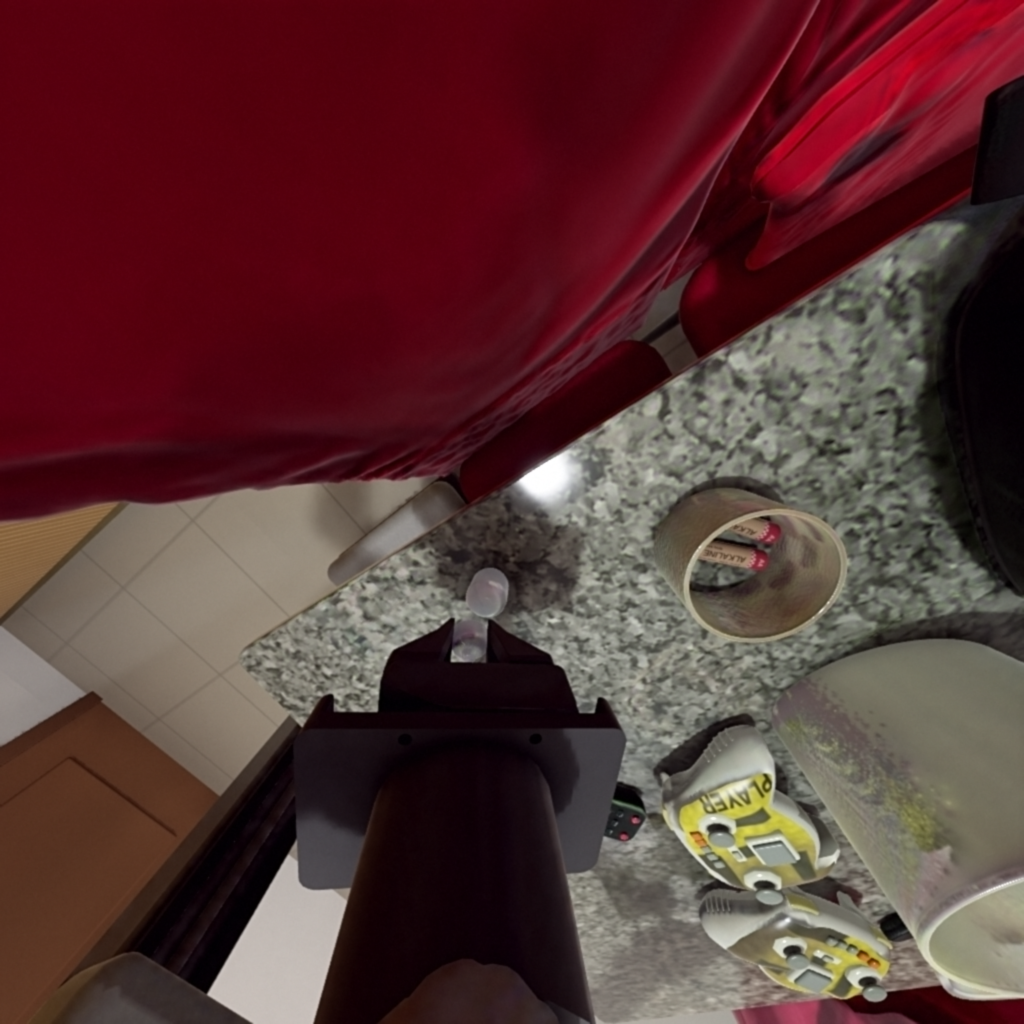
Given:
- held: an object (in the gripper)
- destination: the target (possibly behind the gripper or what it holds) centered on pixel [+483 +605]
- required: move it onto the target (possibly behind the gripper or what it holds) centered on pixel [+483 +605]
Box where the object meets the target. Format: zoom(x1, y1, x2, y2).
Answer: zoom(410, 560, 530, 680)
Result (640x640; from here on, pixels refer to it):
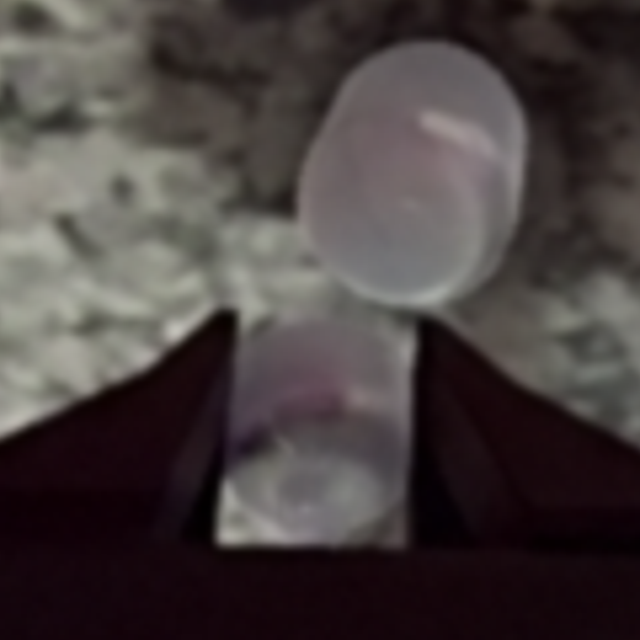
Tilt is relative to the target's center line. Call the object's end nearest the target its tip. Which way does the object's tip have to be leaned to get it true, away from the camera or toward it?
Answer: Away
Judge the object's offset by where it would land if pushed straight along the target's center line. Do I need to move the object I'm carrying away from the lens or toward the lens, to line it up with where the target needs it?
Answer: I need to move it toward the lens.
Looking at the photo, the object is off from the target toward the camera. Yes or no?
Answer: No
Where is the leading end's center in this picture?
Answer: (321,385)
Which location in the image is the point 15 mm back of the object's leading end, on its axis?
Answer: (316,485)
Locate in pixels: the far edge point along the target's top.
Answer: (377,298)
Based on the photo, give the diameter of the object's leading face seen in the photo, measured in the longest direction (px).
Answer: 186
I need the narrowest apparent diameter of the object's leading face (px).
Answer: 137
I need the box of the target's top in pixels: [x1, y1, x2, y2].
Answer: [330, 187, 459, 300]
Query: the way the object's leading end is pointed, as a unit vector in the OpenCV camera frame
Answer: [-0.09, -0.42, 0.91]
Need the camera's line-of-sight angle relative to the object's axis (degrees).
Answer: 46
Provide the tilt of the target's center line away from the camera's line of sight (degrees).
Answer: 36
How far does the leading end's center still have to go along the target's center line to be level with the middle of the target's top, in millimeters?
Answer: 13.8 mm
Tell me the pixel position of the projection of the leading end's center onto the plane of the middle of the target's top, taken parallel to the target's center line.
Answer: (344,315)
